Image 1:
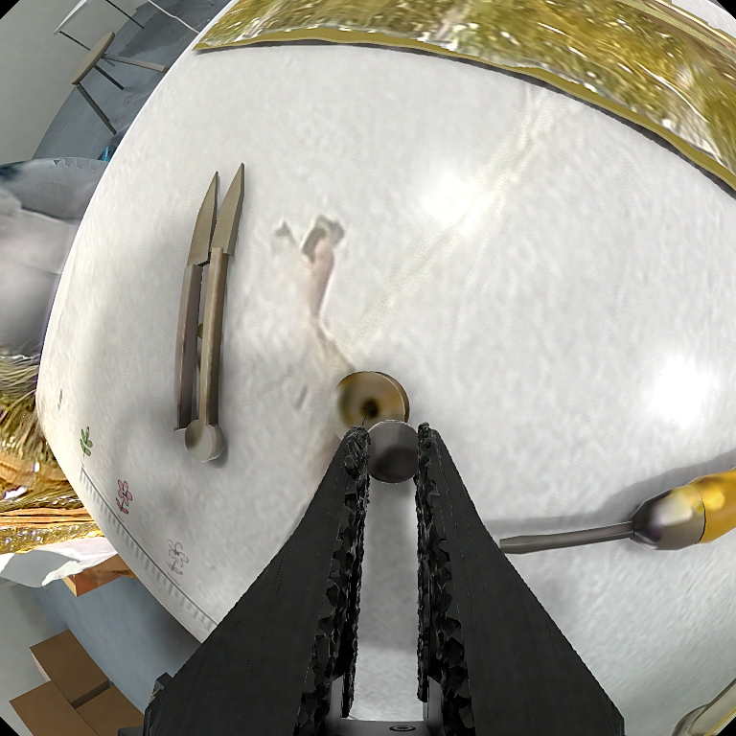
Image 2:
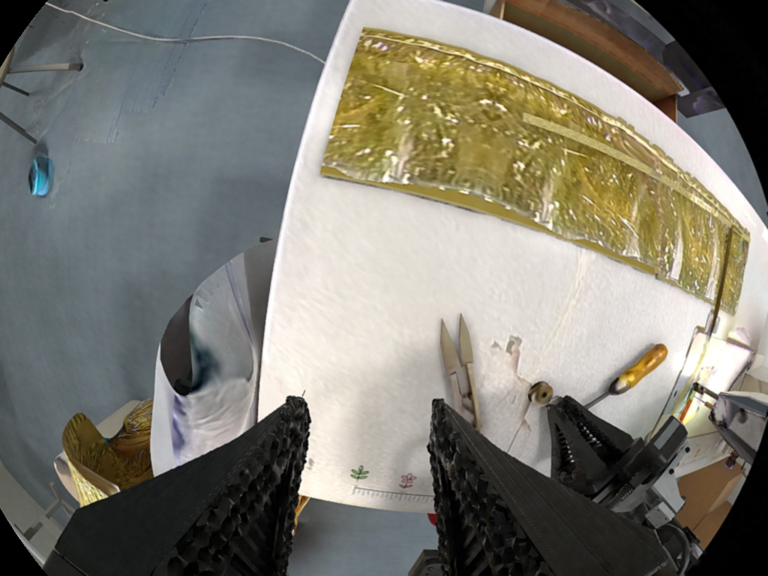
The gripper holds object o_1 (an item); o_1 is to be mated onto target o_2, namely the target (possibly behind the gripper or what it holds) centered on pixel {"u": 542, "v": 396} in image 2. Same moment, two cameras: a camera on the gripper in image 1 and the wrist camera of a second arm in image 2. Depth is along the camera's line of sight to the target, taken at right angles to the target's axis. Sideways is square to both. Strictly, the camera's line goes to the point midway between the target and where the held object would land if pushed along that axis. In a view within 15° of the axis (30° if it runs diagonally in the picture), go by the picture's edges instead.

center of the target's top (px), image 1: (364, 411)
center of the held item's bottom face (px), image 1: (392, 450)
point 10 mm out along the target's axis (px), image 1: (353, 415)
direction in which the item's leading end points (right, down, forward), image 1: [0.07, 0.04, 1.00]
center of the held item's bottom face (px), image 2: (554, 403)
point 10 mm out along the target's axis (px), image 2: (547, 401)
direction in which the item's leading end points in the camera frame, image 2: [-0.24, -0.08, 0.97]
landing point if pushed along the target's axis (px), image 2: (551, 400)
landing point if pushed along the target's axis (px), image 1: (396, 446)
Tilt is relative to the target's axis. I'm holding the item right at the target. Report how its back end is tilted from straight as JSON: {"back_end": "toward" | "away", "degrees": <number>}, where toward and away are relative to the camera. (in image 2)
{"back_end": "away", "degrees": 6}
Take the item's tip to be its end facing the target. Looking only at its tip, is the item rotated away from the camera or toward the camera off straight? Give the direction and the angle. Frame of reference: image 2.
Toward the camera, 6°
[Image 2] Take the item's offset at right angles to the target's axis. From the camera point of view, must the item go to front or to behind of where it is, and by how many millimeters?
To front, 13 mm
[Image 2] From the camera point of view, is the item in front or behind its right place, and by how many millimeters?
Behind, 13 mm
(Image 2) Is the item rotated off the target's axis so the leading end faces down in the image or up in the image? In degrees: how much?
12° down
